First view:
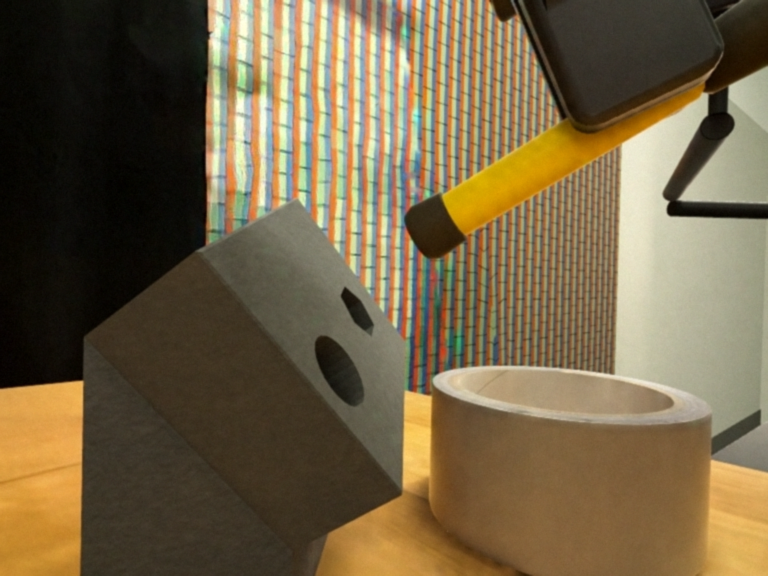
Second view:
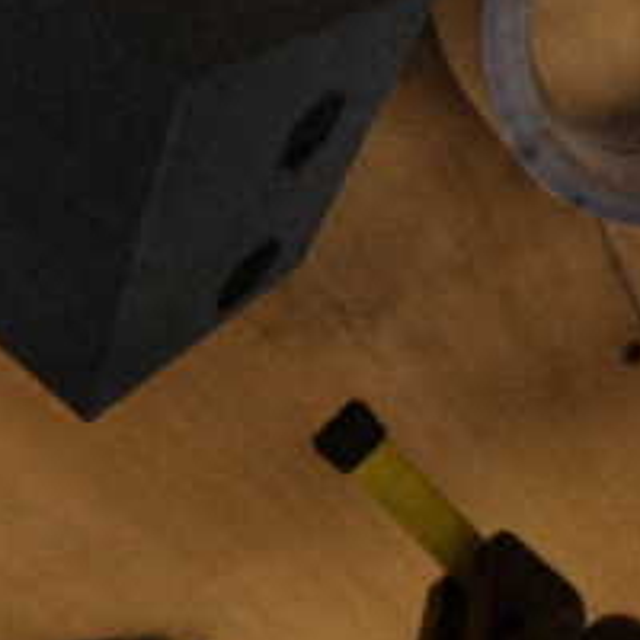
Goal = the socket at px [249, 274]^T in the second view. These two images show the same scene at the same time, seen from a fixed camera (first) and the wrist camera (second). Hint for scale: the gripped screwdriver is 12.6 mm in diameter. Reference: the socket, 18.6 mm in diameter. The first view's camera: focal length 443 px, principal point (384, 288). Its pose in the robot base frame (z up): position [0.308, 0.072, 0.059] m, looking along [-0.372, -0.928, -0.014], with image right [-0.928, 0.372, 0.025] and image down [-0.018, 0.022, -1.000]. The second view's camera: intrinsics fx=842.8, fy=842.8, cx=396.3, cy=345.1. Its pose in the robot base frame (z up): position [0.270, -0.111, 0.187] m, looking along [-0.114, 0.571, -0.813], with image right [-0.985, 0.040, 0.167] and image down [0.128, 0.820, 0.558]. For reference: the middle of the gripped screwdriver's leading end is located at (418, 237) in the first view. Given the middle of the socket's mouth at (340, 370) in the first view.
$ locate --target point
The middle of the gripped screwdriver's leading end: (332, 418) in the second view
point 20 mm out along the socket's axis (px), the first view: (411, 326)
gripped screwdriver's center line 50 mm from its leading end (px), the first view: (663, 88)
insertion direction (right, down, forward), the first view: [-0.81, 0.53, 0.23]
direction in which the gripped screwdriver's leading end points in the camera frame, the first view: [-0.80, 0.46, 0.38]
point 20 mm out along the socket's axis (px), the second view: (325, 338)
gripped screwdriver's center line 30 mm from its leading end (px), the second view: (447, 536)
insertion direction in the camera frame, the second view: [-0.76, -0.64, 0.09]
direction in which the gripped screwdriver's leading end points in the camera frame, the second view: [-0.70, -0.72, -0.04]
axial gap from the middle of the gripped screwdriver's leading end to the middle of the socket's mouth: 32.4 mm
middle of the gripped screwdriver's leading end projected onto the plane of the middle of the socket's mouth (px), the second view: (199, 305)
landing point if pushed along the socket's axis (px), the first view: (300, 316)
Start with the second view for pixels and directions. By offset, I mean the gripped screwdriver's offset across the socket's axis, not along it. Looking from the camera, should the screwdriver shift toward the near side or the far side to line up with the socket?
Far side
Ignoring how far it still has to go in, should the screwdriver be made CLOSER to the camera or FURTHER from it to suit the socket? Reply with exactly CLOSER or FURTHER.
FURTHER
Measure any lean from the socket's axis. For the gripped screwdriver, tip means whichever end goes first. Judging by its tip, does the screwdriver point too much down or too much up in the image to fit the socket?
up
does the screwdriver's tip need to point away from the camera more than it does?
yes
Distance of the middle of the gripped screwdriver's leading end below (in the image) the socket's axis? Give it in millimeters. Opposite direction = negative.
10.7
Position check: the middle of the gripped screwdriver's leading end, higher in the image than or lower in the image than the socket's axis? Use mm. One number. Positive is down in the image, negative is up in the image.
10.7
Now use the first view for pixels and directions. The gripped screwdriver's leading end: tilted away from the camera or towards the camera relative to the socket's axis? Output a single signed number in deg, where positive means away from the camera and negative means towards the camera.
9
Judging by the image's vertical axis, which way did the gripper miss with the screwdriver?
Up
